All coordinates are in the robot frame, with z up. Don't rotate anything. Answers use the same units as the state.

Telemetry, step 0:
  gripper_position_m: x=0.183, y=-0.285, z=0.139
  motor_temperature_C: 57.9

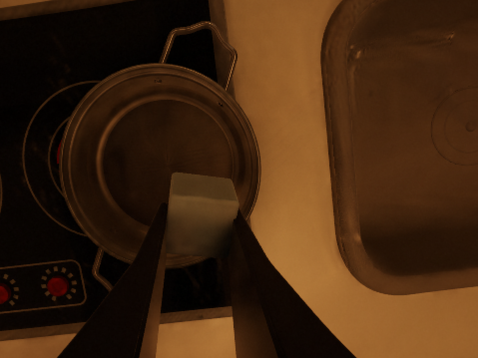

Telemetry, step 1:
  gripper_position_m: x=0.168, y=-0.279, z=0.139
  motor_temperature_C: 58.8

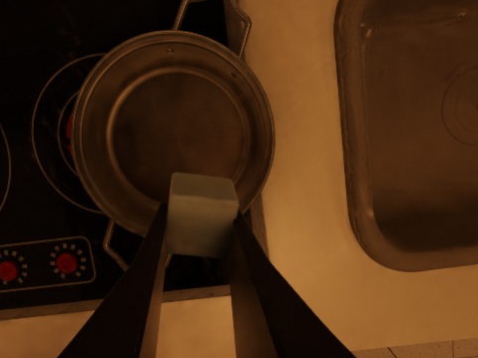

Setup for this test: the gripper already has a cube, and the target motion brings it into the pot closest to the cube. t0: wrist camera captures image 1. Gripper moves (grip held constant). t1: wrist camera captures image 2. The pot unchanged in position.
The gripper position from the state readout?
x=0.168, y=-0.279, z=0.139
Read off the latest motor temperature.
58.8 C
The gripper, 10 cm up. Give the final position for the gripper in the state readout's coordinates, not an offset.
x=0.168, y=-0.279, z=0.239
